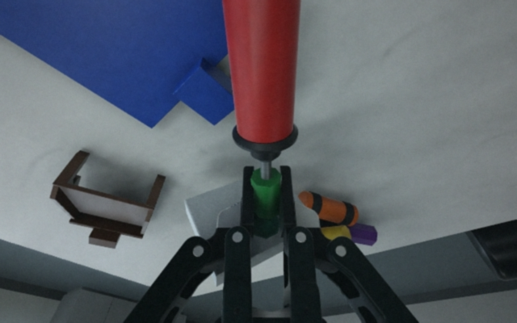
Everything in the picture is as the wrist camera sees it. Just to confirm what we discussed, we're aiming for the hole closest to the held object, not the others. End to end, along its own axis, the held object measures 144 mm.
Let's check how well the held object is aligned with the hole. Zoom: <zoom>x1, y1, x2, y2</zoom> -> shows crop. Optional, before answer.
<zoom>210, 120, 360, 270</zoom>
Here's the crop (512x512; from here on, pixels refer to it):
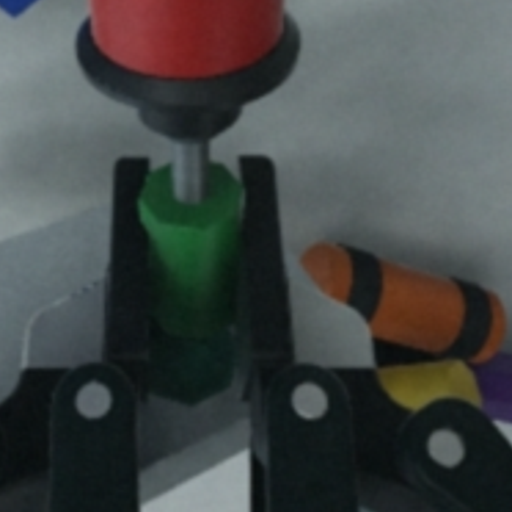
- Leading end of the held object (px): [194, 302]
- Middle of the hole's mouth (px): [182, 350]
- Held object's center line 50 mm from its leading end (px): [188, 80]
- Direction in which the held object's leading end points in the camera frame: [0.04, 0.76, 0.64]
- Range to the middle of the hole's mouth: 16.6 cm
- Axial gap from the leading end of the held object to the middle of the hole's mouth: 16.4 mm
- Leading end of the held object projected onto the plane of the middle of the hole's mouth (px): [182, 348]

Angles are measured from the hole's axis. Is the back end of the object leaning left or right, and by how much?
Left, 10°

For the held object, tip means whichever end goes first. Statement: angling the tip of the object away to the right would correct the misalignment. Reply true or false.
false

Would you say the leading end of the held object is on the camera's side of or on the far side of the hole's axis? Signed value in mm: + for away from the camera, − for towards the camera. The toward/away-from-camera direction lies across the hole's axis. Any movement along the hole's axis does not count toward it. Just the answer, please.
0.4

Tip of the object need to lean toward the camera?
No

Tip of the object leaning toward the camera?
Yes
